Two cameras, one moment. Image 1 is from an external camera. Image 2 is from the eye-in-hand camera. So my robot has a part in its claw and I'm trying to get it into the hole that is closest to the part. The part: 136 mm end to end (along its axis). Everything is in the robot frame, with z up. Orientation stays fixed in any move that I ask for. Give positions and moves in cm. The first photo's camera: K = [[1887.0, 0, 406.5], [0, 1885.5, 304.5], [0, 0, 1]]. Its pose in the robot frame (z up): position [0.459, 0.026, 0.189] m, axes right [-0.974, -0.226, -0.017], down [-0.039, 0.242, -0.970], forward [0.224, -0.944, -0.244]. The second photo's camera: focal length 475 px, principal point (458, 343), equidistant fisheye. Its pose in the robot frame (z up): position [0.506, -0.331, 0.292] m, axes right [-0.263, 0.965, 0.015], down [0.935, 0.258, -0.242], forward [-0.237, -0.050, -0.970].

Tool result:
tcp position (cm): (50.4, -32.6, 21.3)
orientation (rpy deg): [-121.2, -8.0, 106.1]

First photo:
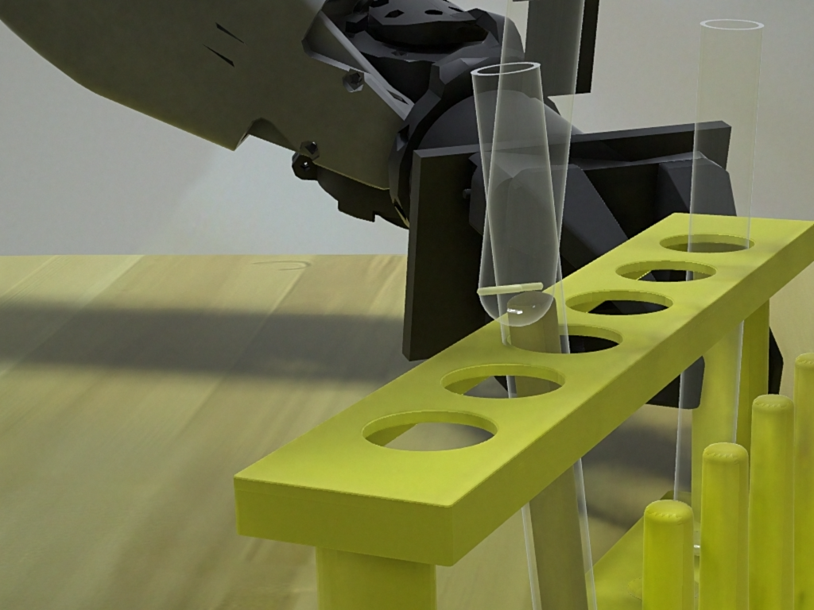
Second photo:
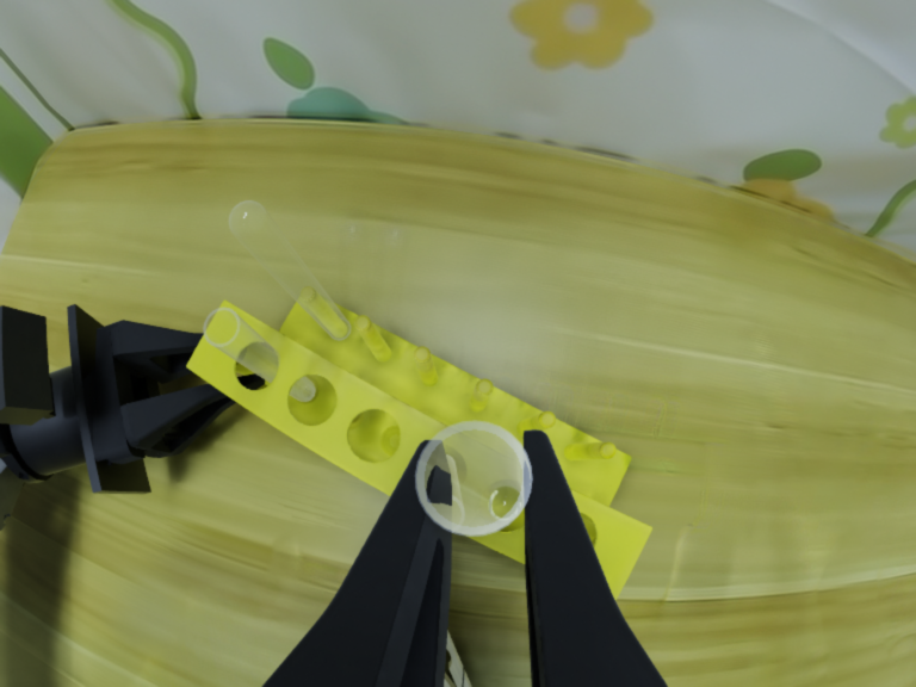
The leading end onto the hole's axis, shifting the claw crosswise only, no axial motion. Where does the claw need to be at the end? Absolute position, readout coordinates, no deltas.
(50.6, -32.4, 21.3)
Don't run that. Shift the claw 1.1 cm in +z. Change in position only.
(0.0, 0.0, 1.1)
